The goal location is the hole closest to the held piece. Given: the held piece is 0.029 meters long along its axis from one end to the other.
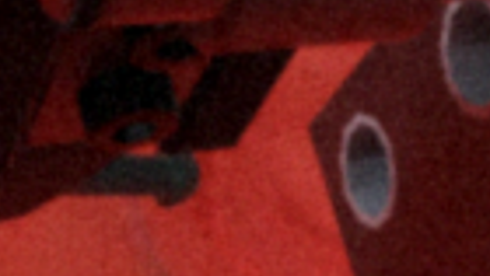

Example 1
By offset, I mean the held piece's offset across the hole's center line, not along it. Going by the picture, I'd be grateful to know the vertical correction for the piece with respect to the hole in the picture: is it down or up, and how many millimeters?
Down, 1.6 mm
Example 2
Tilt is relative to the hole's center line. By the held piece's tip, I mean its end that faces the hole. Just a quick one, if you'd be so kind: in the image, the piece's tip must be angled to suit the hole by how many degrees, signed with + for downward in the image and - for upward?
-6°
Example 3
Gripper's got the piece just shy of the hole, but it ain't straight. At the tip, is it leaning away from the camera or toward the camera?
Away
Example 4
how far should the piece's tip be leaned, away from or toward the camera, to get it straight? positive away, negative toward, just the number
-13°
